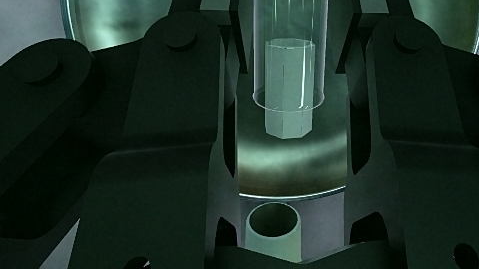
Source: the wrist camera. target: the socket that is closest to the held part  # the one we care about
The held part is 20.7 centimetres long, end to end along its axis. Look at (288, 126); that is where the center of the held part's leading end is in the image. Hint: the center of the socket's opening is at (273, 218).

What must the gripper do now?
Tilt the held part's rear end 4° farther from the camera, pivoting on its leading end. Move the held part 3.9 mm left and 3.2 mm farther from the camera. Then slide it straight in.
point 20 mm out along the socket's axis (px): (274, 163)
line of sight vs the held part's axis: 63°
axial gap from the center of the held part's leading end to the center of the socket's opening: 33.8 mm
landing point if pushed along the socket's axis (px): (285, 225)
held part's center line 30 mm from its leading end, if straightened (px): (290, 28)
